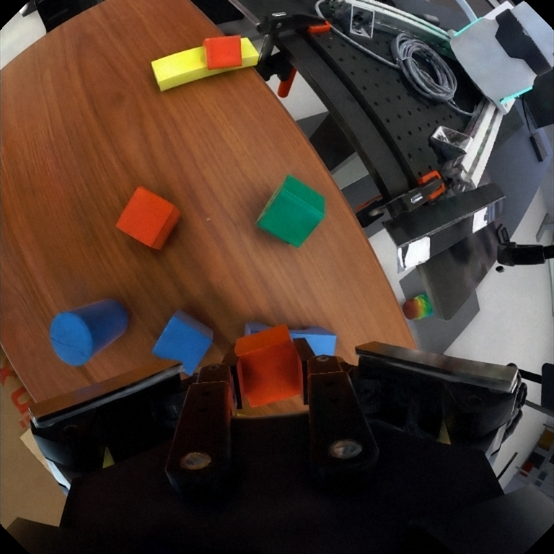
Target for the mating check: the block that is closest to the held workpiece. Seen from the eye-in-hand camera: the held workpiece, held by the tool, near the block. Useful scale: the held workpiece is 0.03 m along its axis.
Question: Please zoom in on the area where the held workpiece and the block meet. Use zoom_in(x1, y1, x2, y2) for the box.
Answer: zoom_in(130, 220, 390, 480)
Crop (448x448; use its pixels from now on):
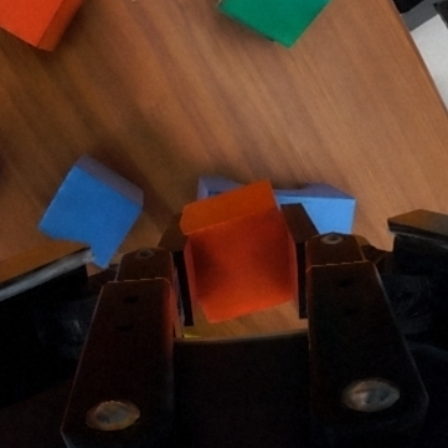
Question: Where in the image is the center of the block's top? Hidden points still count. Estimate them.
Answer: [282, 231]
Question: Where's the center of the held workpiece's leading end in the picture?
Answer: [239, 230]
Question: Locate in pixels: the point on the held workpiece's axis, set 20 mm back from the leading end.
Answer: [240, 253]
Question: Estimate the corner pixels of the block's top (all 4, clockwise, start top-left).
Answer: [208, 189], [357, 198], [345, 266], [200, 264]
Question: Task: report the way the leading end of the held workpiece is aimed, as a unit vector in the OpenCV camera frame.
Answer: [-0.04, -0.05, 1.00]
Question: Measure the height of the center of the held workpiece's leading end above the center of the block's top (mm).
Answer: 16.2 mm
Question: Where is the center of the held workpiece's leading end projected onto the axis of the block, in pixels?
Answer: [295, 246]
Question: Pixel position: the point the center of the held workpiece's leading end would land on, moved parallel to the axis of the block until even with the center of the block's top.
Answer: [230, 216]
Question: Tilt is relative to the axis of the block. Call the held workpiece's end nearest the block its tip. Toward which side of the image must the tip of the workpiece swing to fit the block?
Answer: Left
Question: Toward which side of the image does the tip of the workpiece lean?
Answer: Right
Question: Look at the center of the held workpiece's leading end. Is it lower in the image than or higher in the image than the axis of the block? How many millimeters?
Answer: Higher, 7.7 mm
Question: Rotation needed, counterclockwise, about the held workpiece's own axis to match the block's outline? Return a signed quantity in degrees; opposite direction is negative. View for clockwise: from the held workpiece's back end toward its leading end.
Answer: -25
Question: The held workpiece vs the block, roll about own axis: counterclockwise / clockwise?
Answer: Counterclockwise
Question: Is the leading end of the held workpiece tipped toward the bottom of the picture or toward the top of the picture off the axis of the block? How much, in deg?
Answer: Up, 1°
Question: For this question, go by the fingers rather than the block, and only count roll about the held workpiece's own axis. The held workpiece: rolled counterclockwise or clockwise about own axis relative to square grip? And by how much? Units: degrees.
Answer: Counterclockwise, 13°
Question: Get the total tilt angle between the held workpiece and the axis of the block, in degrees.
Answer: 11°
